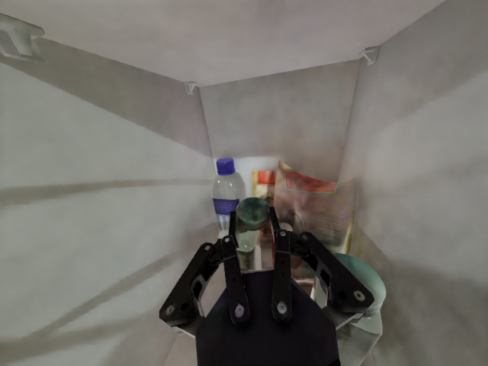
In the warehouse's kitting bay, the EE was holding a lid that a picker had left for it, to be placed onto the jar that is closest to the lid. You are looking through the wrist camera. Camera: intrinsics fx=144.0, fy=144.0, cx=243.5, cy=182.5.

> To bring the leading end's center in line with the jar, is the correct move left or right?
left
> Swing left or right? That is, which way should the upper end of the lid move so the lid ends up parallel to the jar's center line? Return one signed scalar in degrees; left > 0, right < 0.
-1
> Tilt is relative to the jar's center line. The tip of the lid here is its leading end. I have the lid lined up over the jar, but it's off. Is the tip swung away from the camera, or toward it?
Away from the camera.
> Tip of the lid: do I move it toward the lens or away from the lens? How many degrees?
Toward the lens, 12°
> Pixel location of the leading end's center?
(253, 216)
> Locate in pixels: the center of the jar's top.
(240, 223)
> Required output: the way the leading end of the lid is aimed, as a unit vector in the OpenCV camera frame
[0.10, 0.79, 0.60]
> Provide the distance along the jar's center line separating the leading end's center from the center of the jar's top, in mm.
10.1 mm
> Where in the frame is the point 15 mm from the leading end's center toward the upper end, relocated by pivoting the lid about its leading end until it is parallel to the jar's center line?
(252, 207)
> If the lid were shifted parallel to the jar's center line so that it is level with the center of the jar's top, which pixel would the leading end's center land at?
(253, 222)
